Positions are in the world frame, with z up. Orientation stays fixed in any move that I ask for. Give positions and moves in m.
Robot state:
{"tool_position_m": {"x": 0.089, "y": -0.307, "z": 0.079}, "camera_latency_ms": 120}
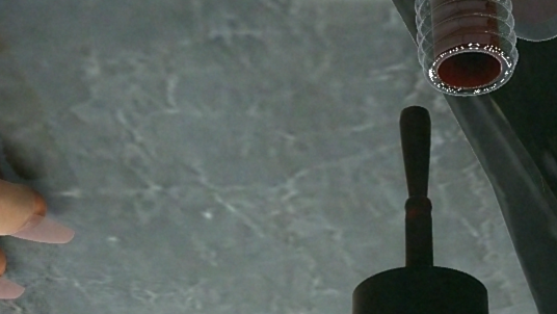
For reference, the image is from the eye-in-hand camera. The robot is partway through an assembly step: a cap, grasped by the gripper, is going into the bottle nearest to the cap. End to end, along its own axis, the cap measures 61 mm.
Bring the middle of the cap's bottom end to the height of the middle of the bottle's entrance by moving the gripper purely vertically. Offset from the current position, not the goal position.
{"x": 0.000, "y": 0.000, "z": 0.000}
